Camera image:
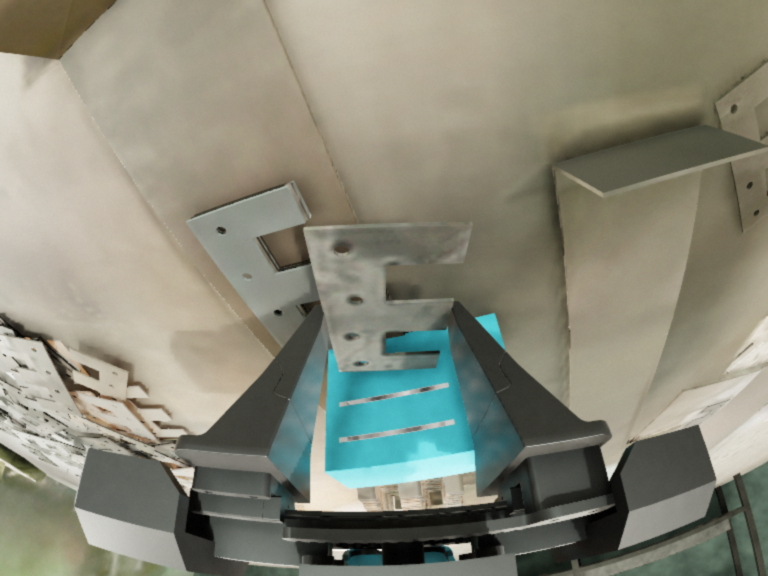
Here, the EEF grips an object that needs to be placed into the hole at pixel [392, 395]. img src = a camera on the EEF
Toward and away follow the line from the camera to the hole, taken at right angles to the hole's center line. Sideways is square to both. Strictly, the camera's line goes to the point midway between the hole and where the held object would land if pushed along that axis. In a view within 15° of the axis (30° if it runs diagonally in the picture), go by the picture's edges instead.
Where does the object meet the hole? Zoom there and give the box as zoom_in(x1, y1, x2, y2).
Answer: zoom_in(180, 150, 490, 460)
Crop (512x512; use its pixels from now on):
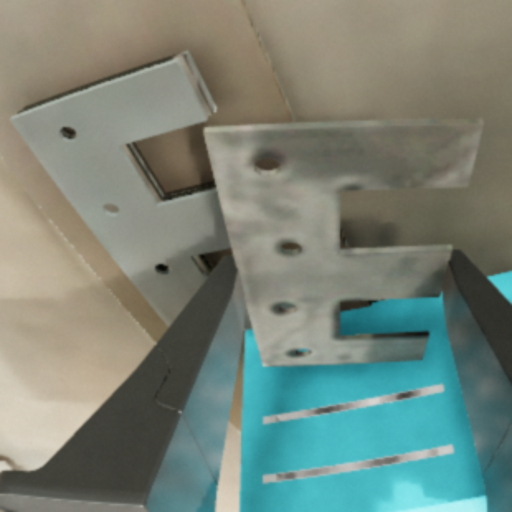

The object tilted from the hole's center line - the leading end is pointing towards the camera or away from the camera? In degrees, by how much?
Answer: away, 14 degrees

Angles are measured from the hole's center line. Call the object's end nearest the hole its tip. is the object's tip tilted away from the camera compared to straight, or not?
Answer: yes

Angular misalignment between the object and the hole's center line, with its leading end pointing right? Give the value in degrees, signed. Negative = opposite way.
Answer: -11

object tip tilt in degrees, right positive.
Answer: -11

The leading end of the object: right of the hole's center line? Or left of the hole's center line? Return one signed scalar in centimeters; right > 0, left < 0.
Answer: +0.5

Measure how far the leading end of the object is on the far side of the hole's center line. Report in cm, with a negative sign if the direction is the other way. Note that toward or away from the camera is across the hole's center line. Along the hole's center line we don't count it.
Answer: +0.8

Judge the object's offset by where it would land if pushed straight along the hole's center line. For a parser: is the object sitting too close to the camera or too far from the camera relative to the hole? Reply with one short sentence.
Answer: It is too far from the camera.

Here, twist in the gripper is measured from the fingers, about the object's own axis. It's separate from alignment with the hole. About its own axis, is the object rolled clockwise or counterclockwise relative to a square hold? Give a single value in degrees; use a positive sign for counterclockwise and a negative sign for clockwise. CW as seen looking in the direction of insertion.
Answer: +1

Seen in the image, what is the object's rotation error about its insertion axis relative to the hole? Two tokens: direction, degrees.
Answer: clockwise 2

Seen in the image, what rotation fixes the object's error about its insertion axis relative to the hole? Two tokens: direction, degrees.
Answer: anticlockwise 2
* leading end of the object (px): x=342, y=362
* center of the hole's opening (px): x=351, y=405
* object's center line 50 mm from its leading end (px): x=343, y=278
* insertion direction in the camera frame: [0.28, 0.65, 0.70]
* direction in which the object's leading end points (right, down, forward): [0.00, 0.57, 0.82]
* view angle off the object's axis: 23 degrees
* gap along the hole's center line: 1.1 cm
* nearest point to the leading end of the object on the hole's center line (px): x=341, y=389
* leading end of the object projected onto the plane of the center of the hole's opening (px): x=352, y=379
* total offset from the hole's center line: 0.9 cm
